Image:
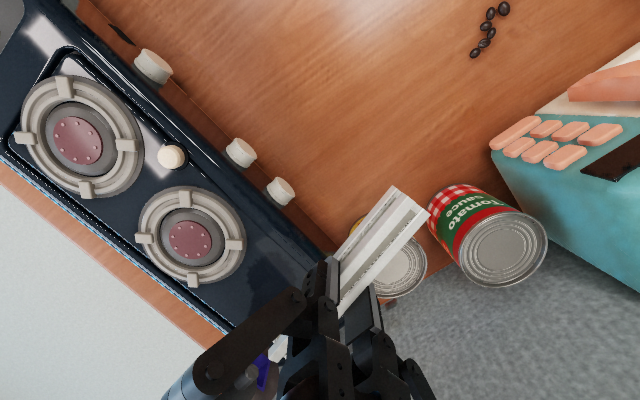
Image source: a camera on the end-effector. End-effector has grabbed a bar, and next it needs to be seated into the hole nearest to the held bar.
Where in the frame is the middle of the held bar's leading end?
[281, 350]
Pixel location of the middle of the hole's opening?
[254, 365]
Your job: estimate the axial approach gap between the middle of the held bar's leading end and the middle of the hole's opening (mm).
32.1 mm
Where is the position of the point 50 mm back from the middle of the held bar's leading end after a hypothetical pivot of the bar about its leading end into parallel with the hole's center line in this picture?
[335, 310]
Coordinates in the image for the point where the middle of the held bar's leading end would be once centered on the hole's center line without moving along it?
[284, 342]
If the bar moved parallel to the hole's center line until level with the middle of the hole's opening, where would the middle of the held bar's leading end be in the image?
[249, 374]
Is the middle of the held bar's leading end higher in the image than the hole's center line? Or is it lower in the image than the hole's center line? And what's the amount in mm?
Lower, 2.9 mm
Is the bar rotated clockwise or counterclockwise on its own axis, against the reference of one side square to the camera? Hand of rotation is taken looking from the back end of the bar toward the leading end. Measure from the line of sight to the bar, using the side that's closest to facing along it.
Counterclockwise
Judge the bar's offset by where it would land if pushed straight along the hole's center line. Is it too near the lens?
Yes
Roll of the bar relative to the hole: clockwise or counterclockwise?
Counterclockwise
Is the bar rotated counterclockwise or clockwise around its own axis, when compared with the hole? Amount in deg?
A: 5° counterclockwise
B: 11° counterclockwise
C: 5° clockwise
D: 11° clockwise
B
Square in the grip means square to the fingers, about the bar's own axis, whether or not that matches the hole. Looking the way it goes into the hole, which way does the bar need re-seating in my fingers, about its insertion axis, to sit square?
Clockwise
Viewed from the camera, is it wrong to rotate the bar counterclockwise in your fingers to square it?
Yes
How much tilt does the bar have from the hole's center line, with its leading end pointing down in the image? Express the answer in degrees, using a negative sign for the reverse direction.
11
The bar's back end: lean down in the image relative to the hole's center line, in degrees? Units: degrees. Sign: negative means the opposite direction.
-11
